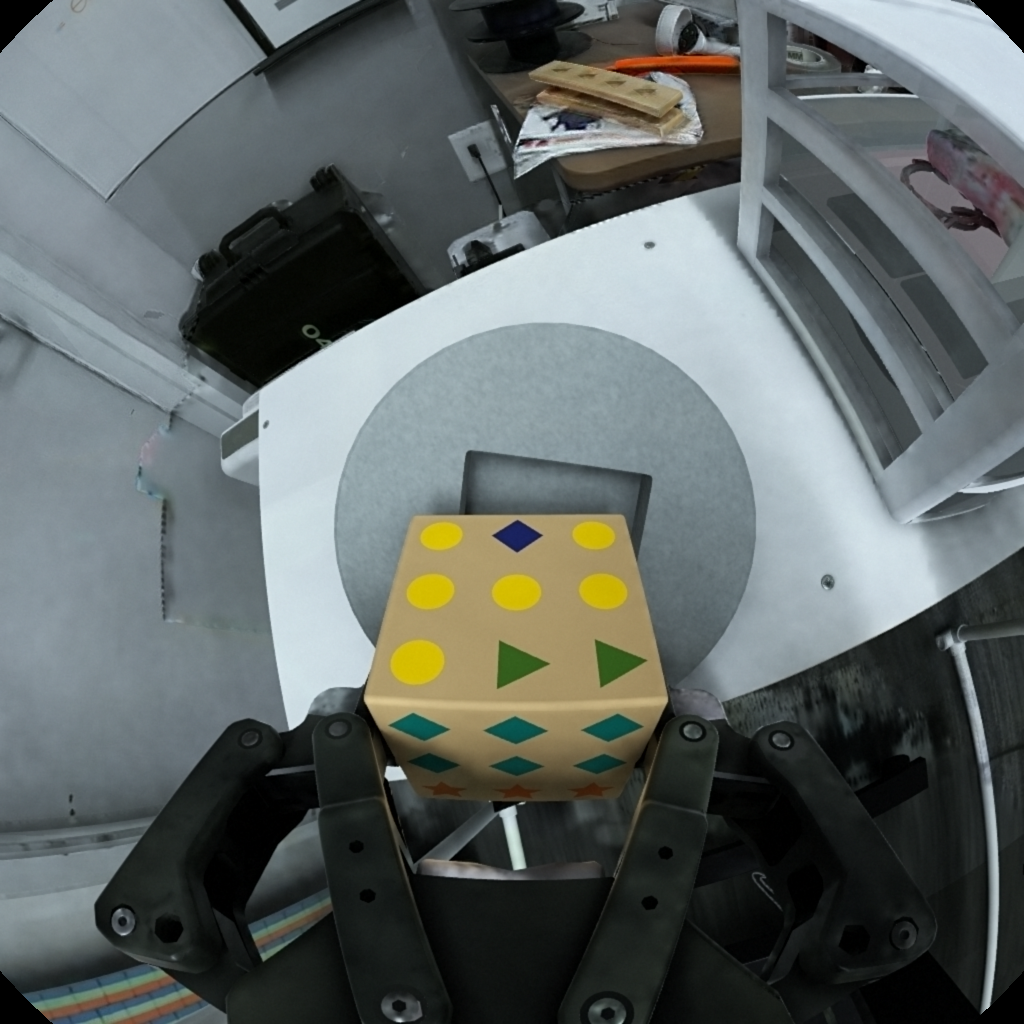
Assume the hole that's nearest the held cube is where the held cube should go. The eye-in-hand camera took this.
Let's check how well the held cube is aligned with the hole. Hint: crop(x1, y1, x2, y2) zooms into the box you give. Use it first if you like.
crop(290, 340, 750, 800)
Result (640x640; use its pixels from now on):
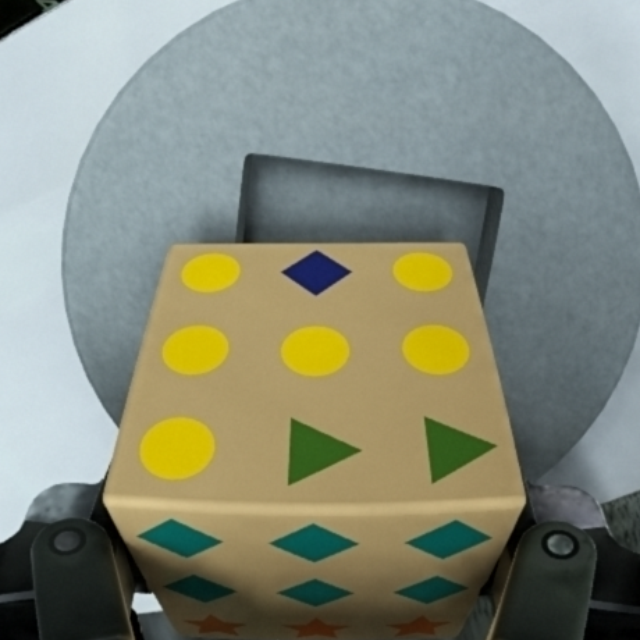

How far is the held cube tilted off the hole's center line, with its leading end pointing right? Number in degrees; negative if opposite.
-1

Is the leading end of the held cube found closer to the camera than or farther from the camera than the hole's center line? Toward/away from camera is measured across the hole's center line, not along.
farther

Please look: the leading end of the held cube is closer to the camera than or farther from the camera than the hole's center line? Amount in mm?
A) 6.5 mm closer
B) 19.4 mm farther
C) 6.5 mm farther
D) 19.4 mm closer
C

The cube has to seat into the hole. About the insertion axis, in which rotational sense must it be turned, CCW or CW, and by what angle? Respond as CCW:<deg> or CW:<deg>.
CW:8

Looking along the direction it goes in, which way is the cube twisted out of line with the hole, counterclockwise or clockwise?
It's twisted 8° counterclockwise out of line.

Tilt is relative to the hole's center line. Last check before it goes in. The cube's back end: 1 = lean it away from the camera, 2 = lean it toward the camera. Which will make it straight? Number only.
2

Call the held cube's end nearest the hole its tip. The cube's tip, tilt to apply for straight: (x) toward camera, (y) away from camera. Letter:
y

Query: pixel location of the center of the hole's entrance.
(358, 296)

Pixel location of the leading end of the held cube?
(318, 344)

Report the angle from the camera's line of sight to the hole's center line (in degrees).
18

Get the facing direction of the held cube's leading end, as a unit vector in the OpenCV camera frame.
[0.02, -0.61, 0.80]

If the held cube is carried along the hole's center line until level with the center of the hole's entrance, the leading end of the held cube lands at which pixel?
(320, 322)
